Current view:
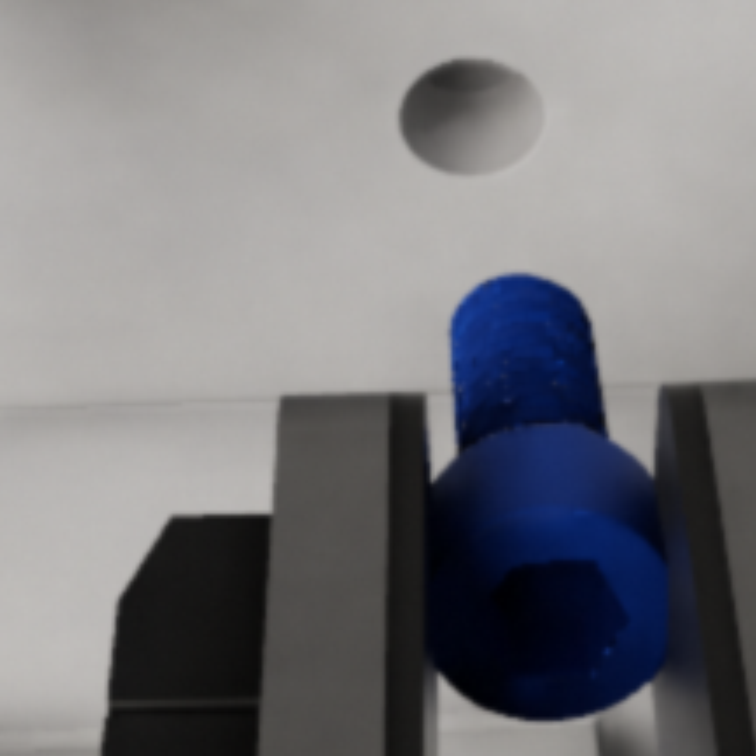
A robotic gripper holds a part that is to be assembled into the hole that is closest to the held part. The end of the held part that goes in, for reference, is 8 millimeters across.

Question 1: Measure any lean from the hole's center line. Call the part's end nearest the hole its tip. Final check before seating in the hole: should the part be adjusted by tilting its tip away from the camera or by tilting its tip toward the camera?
It should be adjusted by tilting its tip 11° toward the camera.

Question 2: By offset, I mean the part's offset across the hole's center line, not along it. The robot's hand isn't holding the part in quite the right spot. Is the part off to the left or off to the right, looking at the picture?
It's off to the right.

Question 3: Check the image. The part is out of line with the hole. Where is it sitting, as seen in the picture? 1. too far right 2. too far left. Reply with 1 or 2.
1
